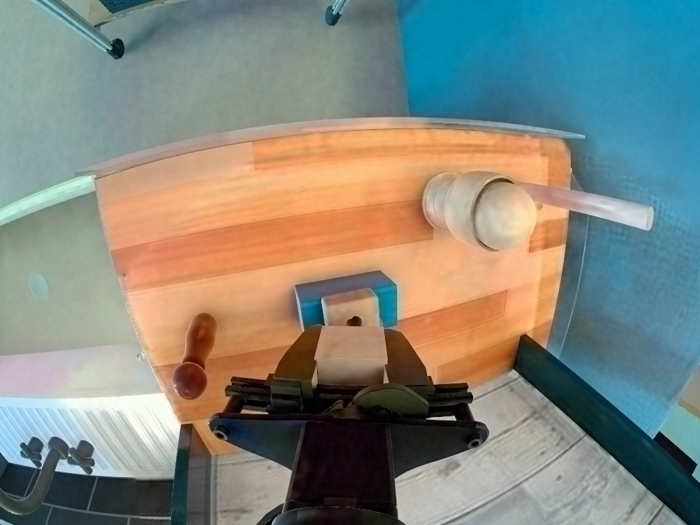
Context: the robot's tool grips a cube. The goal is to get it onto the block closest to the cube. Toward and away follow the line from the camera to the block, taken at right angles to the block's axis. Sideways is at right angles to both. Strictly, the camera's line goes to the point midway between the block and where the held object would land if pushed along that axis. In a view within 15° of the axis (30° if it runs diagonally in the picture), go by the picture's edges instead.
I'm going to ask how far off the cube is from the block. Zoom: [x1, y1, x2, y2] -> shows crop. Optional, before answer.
[260, 270, 420, 430]
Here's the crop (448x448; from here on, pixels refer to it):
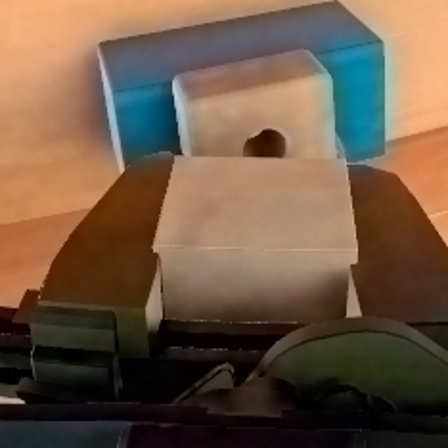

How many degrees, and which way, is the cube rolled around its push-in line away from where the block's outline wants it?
5.7° clockwise.

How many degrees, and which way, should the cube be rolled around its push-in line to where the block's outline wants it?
5.7° counterclockwise.

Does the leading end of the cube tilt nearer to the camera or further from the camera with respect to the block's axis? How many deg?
further, 9.9°

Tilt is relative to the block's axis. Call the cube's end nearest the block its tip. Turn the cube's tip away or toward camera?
toward

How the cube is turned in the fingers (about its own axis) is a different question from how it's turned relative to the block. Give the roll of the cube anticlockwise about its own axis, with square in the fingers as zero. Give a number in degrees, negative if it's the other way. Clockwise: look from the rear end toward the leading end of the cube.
0.1

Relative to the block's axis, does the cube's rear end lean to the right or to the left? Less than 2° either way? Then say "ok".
left

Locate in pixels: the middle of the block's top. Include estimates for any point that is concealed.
(266, 152)

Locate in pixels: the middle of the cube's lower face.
(259, 227)

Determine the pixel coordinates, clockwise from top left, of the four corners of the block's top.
(183, 103), (333, 71), (340, 195), (201, 228)

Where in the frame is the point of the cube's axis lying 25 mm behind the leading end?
(255, 311)

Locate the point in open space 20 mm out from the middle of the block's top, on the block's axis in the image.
(298, 204)

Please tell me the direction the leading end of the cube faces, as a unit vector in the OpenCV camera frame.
[0.04, -0.27, 0.96]

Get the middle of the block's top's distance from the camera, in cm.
17.2 cm

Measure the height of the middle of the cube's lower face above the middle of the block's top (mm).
20 mm

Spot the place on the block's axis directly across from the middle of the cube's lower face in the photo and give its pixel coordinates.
(298, 204)

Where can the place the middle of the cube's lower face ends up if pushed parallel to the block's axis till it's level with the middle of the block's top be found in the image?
(231, 172)

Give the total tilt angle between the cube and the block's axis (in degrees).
18.2°
